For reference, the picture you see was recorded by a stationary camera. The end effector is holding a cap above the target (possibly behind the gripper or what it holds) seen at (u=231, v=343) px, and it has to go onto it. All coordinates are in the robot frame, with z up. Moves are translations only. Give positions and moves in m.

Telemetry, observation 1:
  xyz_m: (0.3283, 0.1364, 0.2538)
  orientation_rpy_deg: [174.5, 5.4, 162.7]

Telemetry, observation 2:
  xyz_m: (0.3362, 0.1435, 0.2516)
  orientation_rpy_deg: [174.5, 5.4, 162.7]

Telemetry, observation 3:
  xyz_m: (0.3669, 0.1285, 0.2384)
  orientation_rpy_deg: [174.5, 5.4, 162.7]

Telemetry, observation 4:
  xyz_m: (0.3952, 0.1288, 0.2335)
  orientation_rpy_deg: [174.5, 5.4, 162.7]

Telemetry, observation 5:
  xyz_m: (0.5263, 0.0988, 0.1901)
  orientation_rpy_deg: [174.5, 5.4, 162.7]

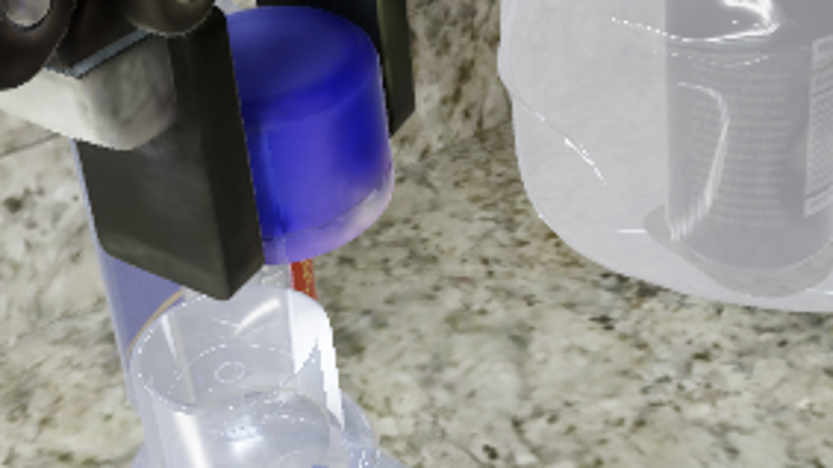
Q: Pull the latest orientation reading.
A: [174.5, 5.4, 162.7]
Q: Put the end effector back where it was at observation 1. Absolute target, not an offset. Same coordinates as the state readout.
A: (0.3283, 0.1364, 0.2538)
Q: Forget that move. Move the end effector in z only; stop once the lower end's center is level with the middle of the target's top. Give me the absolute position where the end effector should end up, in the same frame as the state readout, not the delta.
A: (0.5263, 0.0988, 0.1778)
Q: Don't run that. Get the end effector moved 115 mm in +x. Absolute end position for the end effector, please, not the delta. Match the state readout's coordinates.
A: (0.6413, 0.0988, 0.1901)
